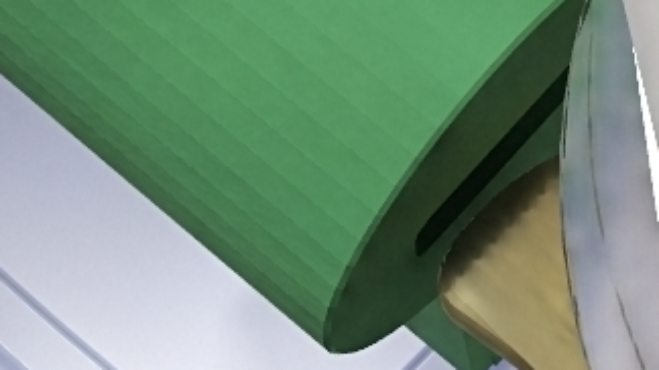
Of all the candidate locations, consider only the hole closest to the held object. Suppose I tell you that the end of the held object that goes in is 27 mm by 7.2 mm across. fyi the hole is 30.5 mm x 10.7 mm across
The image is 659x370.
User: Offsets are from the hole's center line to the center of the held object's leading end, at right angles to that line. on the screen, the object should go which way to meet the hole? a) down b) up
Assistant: b

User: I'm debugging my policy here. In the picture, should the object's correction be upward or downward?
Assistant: Upward

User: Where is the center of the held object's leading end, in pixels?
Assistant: (498, 199)

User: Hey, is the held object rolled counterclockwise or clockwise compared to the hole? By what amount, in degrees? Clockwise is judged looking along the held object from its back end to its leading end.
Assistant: 0 deg

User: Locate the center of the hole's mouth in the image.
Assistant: (504, 151)

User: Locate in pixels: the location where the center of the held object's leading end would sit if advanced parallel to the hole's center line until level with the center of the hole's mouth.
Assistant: (483, 187)

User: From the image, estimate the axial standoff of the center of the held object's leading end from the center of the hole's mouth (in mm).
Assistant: 2.3

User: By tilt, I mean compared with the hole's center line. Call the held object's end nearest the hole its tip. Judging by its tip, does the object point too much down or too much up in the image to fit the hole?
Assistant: up

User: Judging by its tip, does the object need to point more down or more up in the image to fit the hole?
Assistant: down

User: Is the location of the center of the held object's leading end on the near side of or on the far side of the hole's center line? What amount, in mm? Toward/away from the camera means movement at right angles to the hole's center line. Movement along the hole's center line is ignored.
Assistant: 3.9 mm to the far side

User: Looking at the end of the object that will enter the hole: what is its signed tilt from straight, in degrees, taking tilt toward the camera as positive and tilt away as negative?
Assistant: -8°

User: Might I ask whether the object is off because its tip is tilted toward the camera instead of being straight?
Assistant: No

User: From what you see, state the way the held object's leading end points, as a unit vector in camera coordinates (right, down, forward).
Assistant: [-0.64, -0.66, 0.38]
